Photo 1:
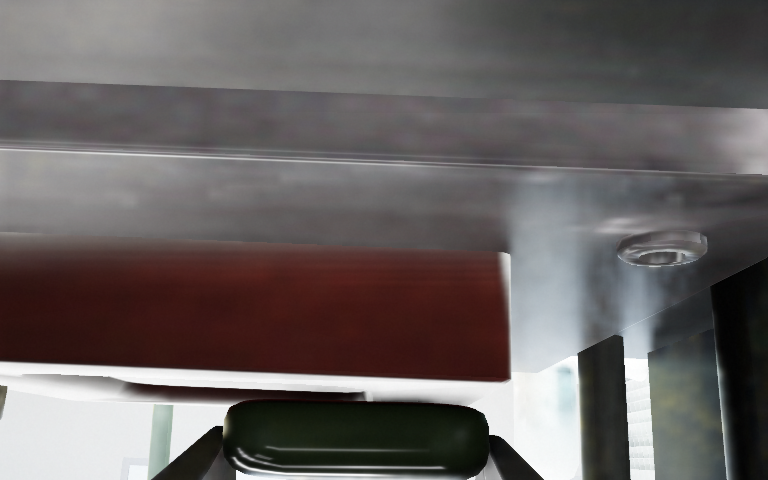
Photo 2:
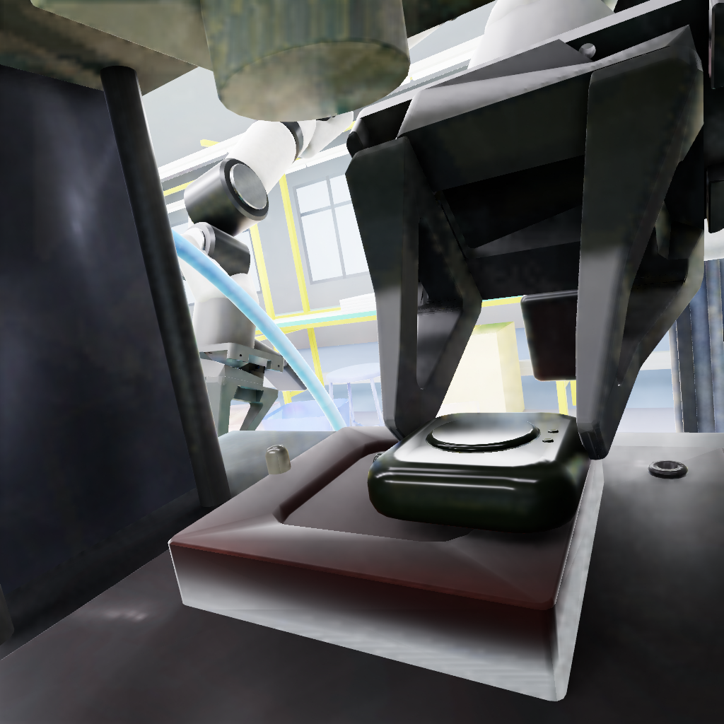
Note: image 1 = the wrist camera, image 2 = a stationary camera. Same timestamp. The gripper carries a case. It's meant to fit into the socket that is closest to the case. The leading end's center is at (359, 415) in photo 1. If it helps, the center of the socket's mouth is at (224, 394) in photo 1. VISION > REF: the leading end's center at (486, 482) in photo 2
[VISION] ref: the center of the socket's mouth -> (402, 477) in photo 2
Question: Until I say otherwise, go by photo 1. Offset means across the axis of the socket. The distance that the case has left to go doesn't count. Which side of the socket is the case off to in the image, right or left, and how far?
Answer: Right, 22.2 mm

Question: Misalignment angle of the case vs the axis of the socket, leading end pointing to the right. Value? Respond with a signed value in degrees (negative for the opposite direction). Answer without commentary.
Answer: 0

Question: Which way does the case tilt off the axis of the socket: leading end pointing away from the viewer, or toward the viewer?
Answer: Away

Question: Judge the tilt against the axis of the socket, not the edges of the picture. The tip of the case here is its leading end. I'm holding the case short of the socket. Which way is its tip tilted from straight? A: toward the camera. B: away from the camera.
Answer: B

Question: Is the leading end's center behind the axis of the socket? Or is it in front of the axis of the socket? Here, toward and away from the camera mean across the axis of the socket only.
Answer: Behind

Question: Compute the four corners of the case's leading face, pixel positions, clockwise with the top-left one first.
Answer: (215, 395), (495, 403), (461, 428), (264, 423)

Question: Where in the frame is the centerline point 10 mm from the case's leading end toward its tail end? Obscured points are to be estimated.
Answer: (357, 478)

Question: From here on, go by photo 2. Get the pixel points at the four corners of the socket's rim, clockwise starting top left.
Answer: (256, 520), (367, 438), (527, 440), (466, 546)

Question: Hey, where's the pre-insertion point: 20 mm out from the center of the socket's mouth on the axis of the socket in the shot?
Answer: (389, 397)

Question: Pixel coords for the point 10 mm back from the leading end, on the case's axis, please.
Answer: (481, 436)

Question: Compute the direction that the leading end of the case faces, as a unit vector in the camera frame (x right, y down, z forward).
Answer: [0.13, 0.98, 0.13]

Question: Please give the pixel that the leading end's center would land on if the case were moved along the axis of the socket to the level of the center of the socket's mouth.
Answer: (487, 491)

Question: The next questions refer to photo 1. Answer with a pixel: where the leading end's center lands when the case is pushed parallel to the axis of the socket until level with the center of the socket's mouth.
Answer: (360, 402)

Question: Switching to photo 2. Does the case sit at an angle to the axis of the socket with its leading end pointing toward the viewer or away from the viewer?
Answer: Toward

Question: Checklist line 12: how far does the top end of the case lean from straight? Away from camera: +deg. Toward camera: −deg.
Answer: 2°

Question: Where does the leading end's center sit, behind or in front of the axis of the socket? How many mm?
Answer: 12.7 mm in front

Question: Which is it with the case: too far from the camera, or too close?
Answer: Too close to the camera, 12.7 mm.

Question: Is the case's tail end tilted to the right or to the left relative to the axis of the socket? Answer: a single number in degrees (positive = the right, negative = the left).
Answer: 2

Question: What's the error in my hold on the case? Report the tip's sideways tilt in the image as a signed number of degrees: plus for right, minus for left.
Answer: -2°
